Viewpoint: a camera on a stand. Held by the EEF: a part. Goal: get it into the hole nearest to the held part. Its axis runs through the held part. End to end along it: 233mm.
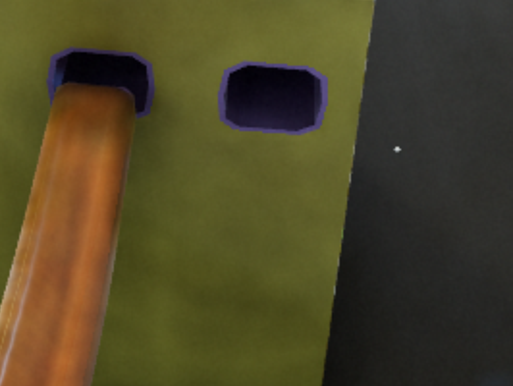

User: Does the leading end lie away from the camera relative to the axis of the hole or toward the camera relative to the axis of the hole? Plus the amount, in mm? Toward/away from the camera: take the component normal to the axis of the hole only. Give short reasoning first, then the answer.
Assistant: Leading end at [96, 102], hole at [100, 84]
Gap along the axis ≈ 0.6 mm
Pushed straight in, it lands at [96, 98]
Its miss has a component of 14.5 px away from the camera
Scale that way ≈ 6.85 px/mm
Offset = 14.5 / 6.85 = 2.1 mm
=> away, 2.1 mm
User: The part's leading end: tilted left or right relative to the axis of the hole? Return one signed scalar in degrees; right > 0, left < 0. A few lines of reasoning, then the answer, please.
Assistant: Leading end at [96, 102]
20 mm back along its center line: [65, 233]
If it were straight, that would be at [68, 231]
The difference has a component of 2.1 px left
At about 10.01 px/mm, that's 2.1 / 10.01 = 0.2 mm
Its rear end leans asin(0.2 / 20) = 1° that way, so its leading end points right
=> 1
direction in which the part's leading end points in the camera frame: [0.10, -0.50, 0.86]
